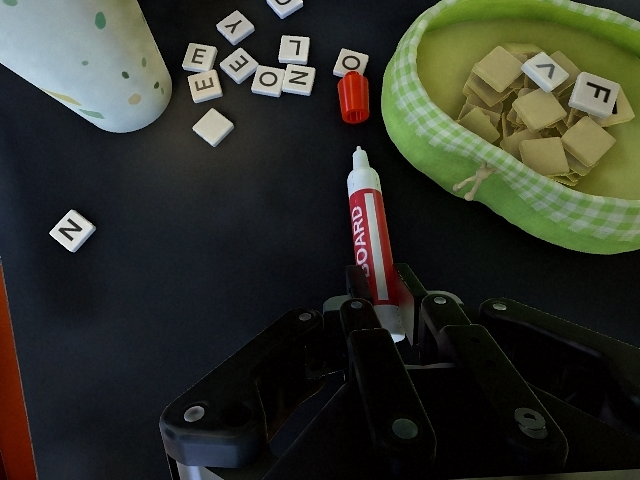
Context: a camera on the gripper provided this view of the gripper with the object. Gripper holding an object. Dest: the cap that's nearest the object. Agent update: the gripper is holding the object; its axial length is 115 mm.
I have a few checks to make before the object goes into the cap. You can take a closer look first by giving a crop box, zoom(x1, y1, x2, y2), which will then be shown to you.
zoom(300, 110, 410, 220)
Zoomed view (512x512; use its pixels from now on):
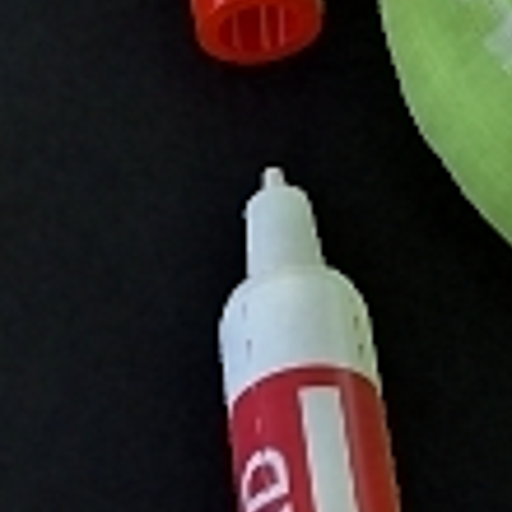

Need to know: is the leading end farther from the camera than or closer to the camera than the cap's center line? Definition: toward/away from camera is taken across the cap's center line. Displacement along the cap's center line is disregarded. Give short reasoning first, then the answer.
Leading end at (272, 171), cap at (259, 29)
Gap along the axis ≈ 18.2 mm
Pushed straight in, it lands at (260, 44)
Its miss has a component of 15.2 px farther from the camera
Scale that way ≈ 4.27 px/mm
Offset = 15.2 / 4.27 = 3.6 mm
Answer: farther

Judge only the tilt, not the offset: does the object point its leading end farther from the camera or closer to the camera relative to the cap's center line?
farther
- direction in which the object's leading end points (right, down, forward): [-0.05, -0.87, 0.49]
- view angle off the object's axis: 46°
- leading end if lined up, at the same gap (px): (271, 157)
